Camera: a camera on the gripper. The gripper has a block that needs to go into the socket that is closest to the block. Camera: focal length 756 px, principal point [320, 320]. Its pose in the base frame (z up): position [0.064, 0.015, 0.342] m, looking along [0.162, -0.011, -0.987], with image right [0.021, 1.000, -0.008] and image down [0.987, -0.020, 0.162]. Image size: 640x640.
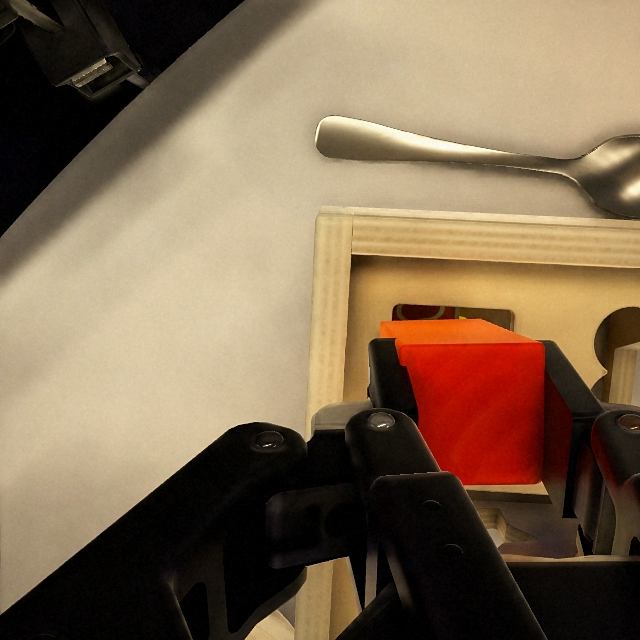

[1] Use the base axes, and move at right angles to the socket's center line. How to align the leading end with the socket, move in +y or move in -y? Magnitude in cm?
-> +y, 0.6 cm
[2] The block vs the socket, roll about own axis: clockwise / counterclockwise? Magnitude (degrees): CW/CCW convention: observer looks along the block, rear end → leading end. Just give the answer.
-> Counterclockwise, 5°
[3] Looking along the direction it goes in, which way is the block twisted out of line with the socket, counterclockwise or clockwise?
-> It's twisted 5° counterclockwise out of line.
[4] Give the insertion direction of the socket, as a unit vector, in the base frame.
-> [0.00, 0.00, -1.00]
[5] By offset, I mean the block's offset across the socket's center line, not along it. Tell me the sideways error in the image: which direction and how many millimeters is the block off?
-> Left, 6 mm
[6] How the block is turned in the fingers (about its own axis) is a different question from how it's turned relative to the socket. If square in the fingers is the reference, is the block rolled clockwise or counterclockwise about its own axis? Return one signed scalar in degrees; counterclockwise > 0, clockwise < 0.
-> 2
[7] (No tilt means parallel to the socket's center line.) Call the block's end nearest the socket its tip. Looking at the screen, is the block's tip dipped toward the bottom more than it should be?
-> Yes
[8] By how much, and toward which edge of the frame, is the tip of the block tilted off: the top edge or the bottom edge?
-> 5° toward the bottom edge
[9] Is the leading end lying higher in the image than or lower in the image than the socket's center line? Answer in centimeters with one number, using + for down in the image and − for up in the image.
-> 0.0
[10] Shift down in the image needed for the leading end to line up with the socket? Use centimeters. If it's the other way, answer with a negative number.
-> 0.0
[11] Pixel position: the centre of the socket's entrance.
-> [449, 366]
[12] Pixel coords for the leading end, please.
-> [432, 371]
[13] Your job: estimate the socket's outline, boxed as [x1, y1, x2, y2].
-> [384, 303, 515, 428]
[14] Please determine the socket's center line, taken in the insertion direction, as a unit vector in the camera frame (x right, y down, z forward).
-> [0.01, -0.16, 0.99]
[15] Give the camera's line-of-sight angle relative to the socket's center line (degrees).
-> 16°
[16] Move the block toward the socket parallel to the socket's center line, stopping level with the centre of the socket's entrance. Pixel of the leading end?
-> [429, 366]
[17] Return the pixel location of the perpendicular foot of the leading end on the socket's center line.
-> [453, 372]
